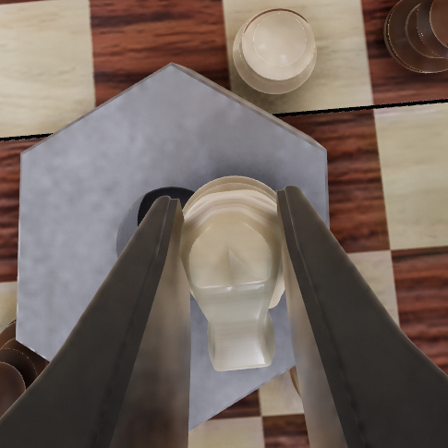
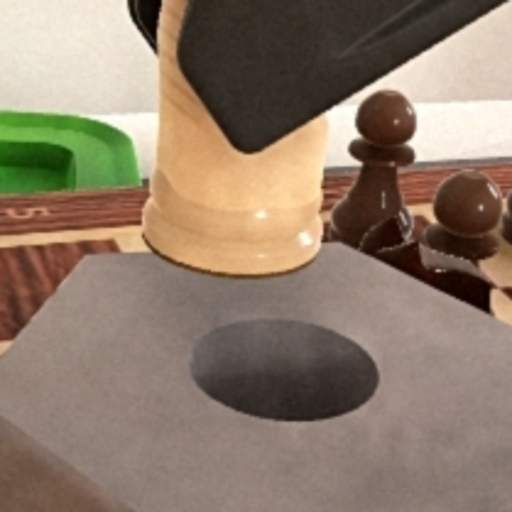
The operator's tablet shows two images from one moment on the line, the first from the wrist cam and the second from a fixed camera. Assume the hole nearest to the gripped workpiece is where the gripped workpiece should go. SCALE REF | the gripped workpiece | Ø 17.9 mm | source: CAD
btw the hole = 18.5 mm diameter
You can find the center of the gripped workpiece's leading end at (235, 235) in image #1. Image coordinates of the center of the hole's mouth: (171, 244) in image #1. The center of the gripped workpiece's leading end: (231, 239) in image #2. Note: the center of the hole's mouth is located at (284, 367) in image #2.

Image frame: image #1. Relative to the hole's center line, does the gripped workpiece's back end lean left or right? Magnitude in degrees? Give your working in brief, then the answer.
Leading end at (235, 235)
30 mm back along its center line: (234, 292)
If it were straight, that would be at (227, 285)
The difference has a component of 6.9 px right
At about 8.87 px/mm, that's 6.9 / 8.87 = 0.8 mm
Its back end leans asin(0.8 / 30) = 2° that way, so its leading end points left
So: 2 deg right

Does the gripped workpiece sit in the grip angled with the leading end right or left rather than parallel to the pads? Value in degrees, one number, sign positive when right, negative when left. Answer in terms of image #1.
0

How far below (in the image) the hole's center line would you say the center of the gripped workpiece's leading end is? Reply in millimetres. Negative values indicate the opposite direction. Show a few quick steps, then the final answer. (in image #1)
Leading end at (235, 235), hole at (171, 244)
Gap along the axis ≈ 8.7 mm
Pushed straight in, it lands at (237, 224)
Its miss has a component of 20.8 px up in the image
Scale that way ≈ 6.33 px/mm
Offset = 20.8 / 6.33 = 3.3 mm
So: -3.3

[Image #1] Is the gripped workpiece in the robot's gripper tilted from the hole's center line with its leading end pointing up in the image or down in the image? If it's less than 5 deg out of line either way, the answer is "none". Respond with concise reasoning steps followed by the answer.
Leading end at (235, 235)
30 mm back along its center line: (234, 292)
If it were straight, that would be at (227, 285)
The difference has a component of 6.3 px down in the image
At about 9.35 px/mm, that's 6.3 / 9.35 = 0.7 mm
Its back end leans asin(0.7 / 30) = 1° that way, so its leading end points up in the image
So: none

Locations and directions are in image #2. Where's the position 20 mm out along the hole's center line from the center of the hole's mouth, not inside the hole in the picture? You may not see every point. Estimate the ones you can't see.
(306, 178)

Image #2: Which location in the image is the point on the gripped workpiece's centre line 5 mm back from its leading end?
(236, 193)

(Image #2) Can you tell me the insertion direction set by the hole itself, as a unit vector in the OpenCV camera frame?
[-0.12, 0.89, 0.43]

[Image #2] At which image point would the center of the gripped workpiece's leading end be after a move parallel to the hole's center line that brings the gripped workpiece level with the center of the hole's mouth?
(224, 314)
